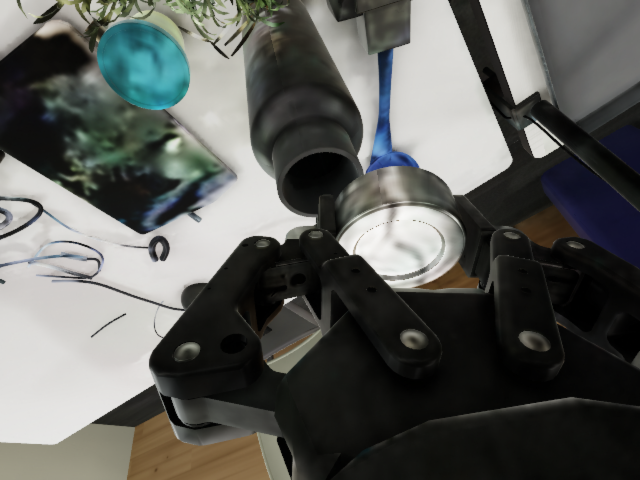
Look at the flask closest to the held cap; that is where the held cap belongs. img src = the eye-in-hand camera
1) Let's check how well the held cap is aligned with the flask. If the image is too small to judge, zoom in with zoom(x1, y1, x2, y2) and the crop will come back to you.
zoom(220, 10, 510, 300)
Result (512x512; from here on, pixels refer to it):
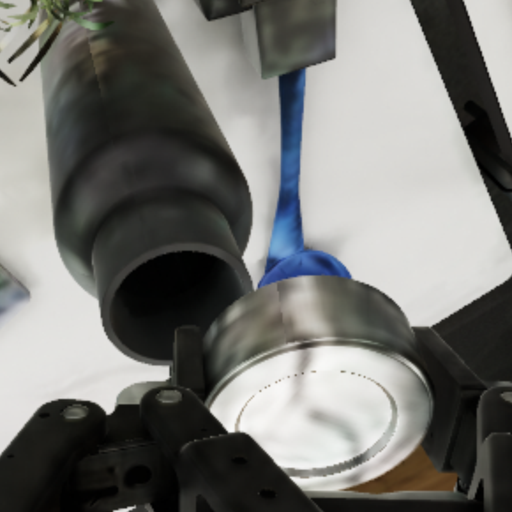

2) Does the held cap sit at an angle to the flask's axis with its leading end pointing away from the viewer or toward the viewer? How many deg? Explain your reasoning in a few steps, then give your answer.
Leading end at (302, 362)
20 mm back along its center line: (313, 418)
If it were straight, that would be at (328, 419)
The difference has a component of 4.3 px toward the viewer
At about 2.44 px/mm, that's 4.3 / 2.44 = 1.8 mm
Its back end leans asin(1.8 / 20) = 5° that way, so its leading end points away from the viewer
Answer: 5° away

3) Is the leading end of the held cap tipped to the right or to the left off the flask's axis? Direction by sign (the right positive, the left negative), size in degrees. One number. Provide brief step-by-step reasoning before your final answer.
Leading end at (302, 362)
20 mm back along its center line: (313, 418)
If it were straight, that would be at (328, 419)
The difference has a component of 14.6 px to the left
At about 4.2 px/mm, that's 14.6 / 4.2 = 3.5 mm
Its back end leans asin(3.5 / 20) = 10° that way, so its leading end points to the right
Answer: 10
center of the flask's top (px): (178, 310)
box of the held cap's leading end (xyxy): [196, 273, 412, 432]
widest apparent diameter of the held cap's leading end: 218 px
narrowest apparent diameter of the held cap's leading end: 155 px
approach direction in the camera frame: [-0.18, -0.73, 0.66]
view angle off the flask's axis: 40°
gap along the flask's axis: 36.6 mm
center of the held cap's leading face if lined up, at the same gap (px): (203, 395)
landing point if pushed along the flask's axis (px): (264, 280)
